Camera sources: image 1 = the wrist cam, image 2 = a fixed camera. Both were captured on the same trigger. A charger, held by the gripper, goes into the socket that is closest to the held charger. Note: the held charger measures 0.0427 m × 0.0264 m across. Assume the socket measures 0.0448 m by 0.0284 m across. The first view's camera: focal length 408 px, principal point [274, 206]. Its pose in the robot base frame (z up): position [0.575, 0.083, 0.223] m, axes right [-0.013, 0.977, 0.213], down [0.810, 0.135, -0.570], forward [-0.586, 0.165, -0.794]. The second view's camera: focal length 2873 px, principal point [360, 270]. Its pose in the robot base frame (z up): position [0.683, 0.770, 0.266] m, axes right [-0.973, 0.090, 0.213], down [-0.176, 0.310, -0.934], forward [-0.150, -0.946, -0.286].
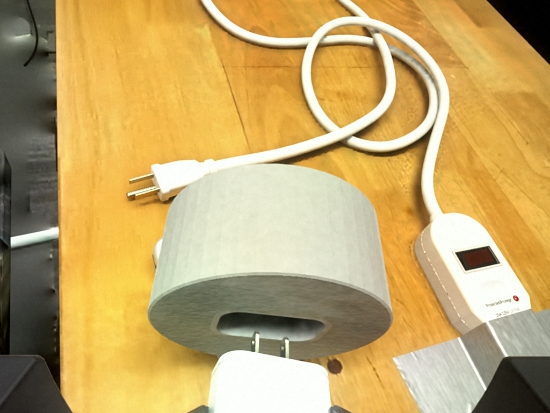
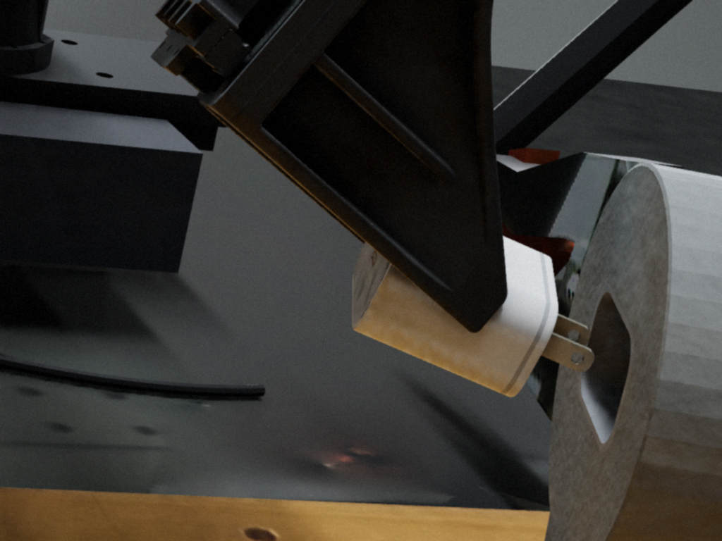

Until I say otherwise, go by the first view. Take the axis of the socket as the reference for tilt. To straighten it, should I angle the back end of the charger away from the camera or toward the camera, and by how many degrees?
Away from the camera, 13 degrees
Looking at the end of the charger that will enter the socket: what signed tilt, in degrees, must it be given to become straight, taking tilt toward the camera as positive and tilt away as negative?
13°
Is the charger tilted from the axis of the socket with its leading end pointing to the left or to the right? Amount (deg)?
left, 1°
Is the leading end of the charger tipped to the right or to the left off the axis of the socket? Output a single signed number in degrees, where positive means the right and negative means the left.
-1
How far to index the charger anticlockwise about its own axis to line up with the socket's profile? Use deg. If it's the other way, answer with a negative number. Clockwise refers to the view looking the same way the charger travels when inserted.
+6
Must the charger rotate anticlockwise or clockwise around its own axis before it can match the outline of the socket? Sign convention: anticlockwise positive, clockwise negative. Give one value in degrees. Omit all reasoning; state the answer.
+6
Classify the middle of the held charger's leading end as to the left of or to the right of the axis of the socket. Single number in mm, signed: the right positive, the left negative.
0.0
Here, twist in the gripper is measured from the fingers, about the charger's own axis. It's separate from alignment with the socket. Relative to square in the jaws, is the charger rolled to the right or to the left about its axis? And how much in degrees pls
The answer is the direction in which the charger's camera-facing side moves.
right, 19°
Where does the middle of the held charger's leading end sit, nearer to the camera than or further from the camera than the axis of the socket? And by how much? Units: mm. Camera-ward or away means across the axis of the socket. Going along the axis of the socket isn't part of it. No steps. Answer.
nearer, 2.9 mm
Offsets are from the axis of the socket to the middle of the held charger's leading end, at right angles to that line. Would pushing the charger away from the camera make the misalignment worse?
No
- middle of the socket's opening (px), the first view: [270, 327]
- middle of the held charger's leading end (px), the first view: [270, 336]
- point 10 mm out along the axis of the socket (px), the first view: [269, 351]
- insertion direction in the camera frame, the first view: [0.01, -0.81, 0.59]
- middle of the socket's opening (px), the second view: [605, 366]
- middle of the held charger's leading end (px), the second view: [589, 351]
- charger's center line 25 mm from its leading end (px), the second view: [498, 312]
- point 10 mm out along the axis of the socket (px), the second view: [565, 359]
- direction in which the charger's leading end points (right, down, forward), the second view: [0.90, 0.39, 0.18]
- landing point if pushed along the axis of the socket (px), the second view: [607, 354]
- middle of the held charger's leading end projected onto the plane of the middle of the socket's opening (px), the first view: [270, 325]
